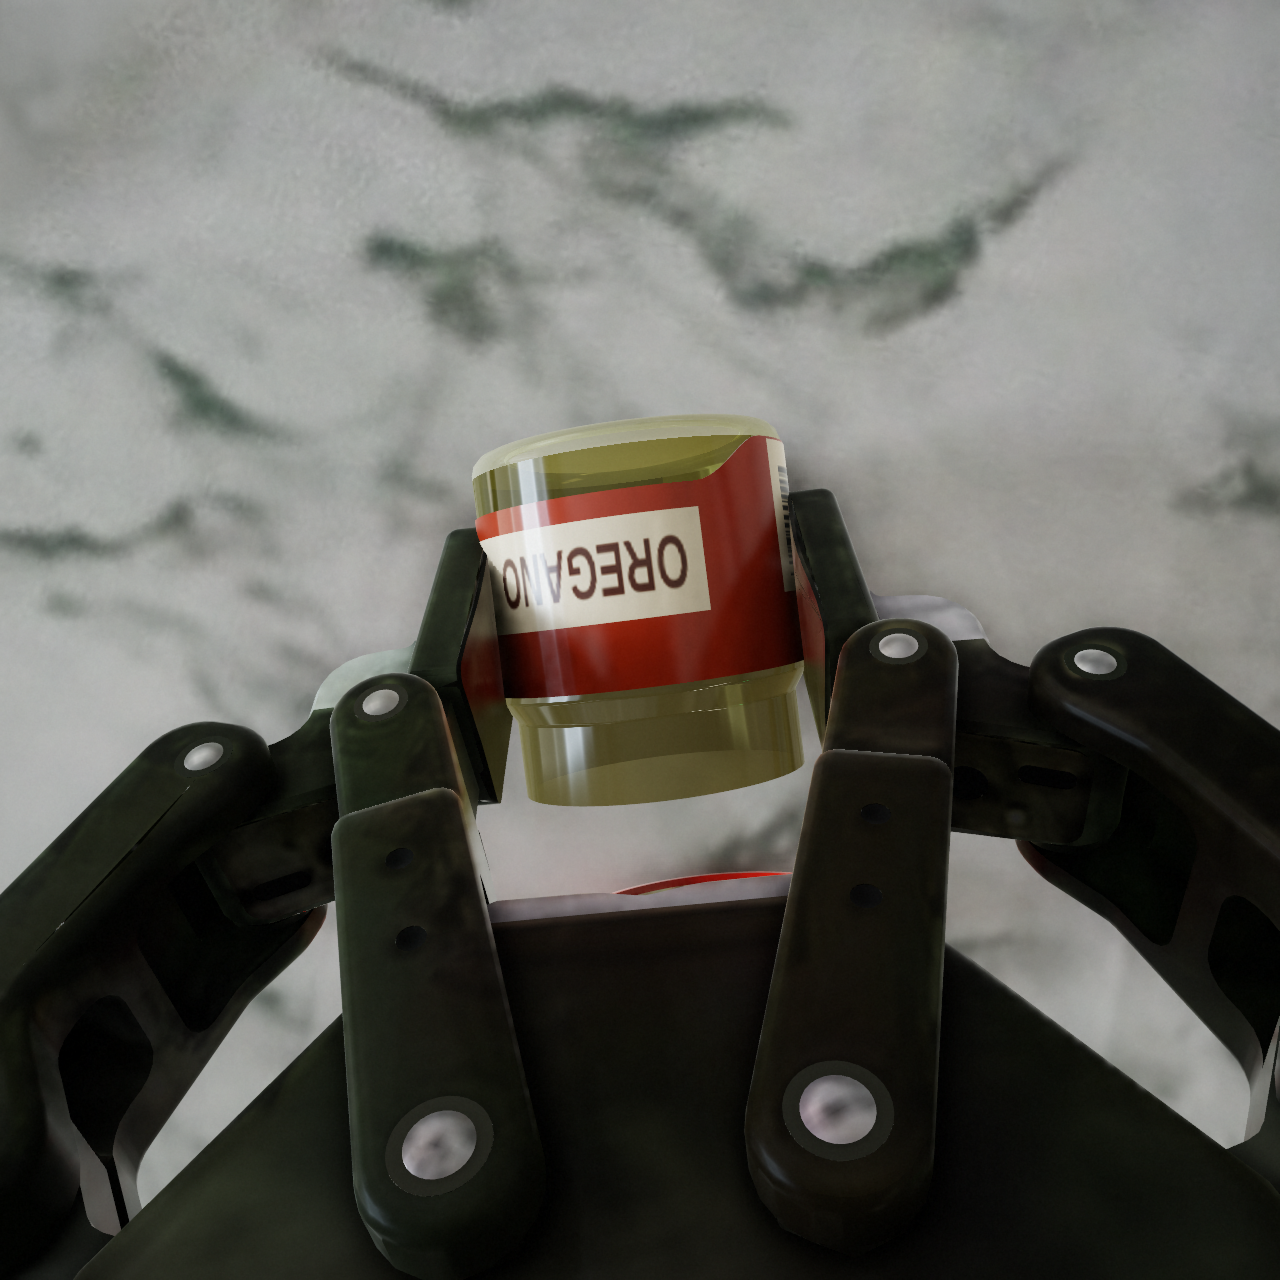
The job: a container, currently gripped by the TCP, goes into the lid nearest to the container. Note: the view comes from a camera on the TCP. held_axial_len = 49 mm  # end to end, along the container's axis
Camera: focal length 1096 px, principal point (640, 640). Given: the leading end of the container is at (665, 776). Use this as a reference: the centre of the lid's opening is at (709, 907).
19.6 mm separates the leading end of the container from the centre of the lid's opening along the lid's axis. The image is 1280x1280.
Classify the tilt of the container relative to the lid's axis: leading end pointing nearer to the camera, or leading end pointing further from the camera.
further
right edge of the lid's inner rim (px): (850, 892)
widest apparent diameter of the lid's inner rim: 283 px
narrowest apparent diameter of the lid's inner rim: 74 px
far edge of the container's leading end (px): (665, 755)
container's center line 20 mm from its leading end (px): (647, 639)
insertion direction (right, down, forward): [0.11, 0.99, 0.01]
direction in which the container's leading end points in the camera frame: [0.13, 0.99, 0.04]
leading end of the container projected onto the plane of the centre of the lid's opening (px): (680, 910)
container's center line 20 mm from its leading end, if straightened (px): (650, 638)
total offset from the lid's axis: 4.2 mm
